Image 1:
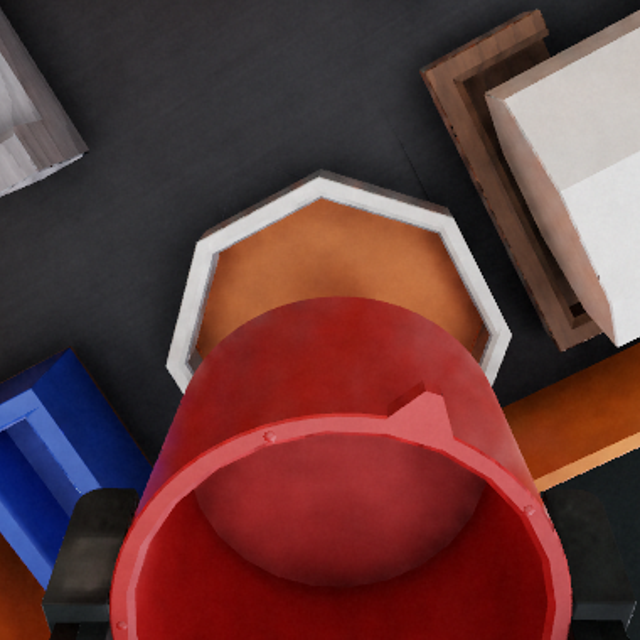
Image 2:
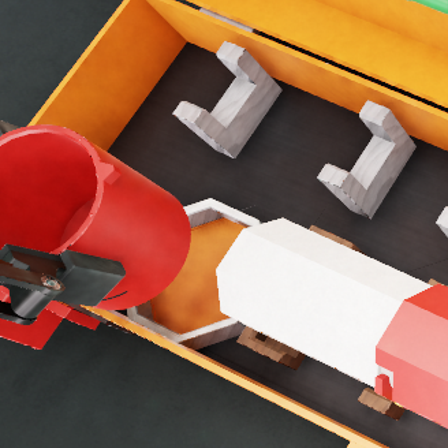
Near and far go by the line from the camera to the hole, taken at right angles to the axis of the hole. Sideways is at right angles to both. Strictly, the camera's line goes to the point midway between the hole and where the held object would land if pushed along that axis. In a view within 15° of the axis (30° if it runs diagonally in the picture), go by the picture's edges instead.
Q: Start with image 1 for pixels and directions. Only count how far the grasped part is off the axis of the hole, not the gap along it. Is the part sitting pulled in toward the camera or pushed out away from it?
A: Pushed out away from the camera, 6.2 mm.
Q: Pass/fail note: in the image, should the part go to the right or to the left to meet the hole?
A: To the left
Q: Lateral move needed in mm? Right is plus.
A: -1.1 mm
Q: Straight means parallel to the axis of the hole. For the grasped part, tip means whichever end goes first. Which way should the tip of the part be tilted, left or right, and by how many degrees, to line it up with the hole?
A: Right, 2 degrees
